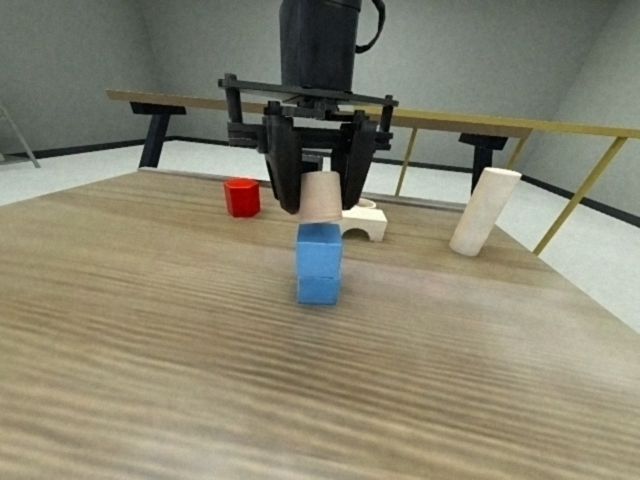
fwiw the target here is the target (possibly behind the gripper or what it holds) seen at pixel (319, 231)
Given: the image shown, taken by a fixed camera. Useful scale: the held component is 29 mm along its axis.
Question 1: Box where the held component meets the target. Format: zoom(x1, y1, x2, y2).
zoom(280, 150, 380, 250)
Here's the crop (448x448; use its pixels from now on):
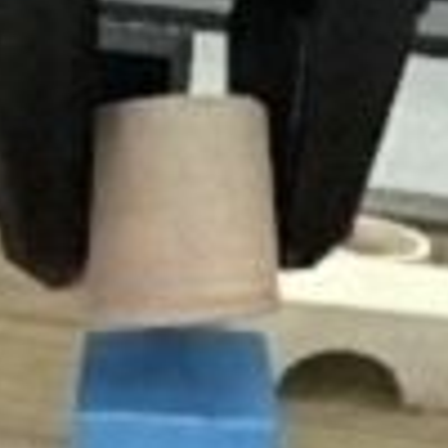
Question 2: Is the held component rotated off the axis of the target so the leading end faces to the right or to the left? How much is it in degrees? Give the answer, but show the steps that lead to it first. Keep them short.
Leading end at (183, 321)
20 mm back along its center line: (170, 182)
If it were straight, that would be at (195, 189)
The difference has a component of 25.6 px to the left
At about 7.14 px/mm, that's 25.6 / 7.14 = 3.6 mm
Its top leans asin(3.6 / 20) = 10° that way, so its leading end points to the right
Answer: 10° right
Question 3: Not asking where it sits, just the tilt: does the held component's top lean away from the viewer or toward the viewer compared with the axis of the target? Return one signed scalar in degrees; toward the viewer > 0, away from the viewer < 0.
-25
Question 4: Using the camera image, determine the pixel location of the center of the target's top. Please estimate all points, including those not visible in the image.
(177, 366)
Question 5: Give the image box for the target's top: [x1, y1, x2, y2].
[70, 317, 283, 423]
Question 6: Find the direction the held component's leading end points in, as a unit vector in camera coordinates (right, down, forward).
[0.09, 0.99, 0.12]
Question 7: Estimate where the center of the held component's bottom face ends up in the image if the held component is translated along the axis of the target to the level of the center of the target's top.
(179, 366)
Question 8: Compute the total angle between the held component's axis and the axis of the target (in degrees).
26
